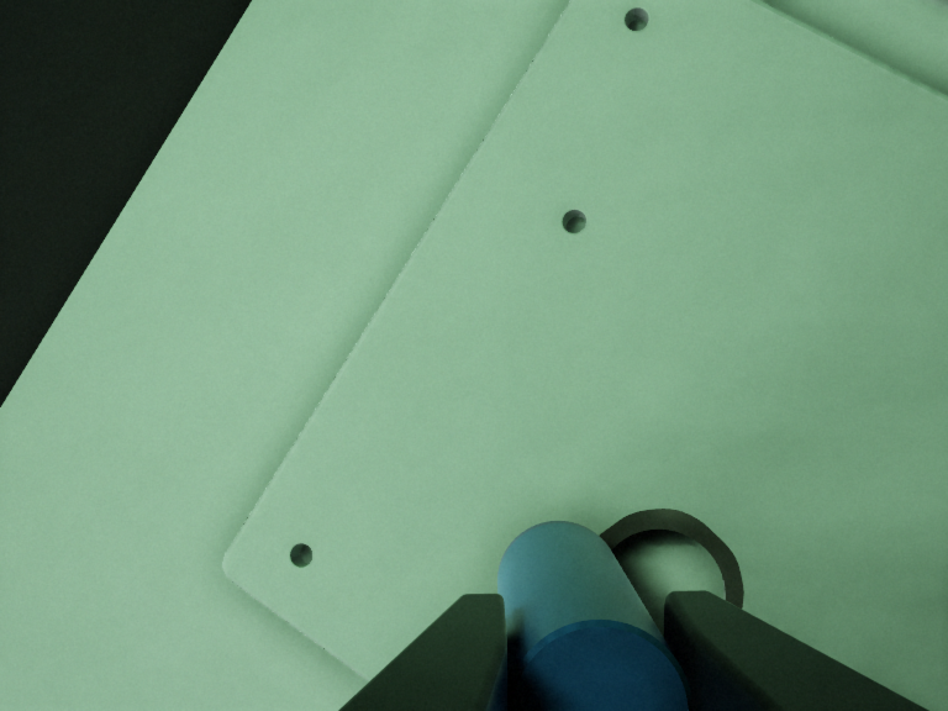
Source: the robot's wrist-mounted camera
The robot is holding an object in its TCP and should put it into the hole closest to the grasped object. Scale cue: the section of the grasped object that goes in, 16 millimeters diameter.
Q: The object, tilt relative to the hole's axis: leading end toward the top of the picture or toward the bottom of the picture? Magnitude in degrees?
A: 7° up

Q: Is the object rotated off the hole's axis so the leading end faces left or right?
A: left

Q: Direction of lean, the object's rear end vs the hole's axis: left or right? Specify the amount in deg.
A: 10° right

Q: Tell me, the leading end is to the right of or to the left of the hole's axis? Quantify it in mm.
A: 13.0 mm left

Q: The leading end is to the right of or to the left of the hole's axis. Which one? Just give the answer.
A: left

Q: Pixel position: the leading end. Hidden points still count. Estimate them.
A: (558, 580)

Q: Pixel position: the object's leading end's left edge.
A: (497, 581)

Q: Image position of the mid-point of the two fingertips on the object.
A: (570, 645)

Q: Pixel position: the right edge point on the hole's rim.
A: (726, 595)

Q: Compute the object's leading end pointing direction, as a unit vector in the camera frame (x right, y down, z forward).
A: [0.01, -0.01, 1.00]

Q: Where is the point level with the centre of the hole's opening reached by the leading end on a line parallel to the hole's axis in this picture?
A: (563, 576)

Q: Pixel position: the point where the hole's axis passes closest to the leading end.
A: (659, 599)

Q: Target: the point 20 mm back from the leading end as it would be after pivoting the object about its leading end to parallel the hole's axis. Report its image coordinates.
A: (538, 599)
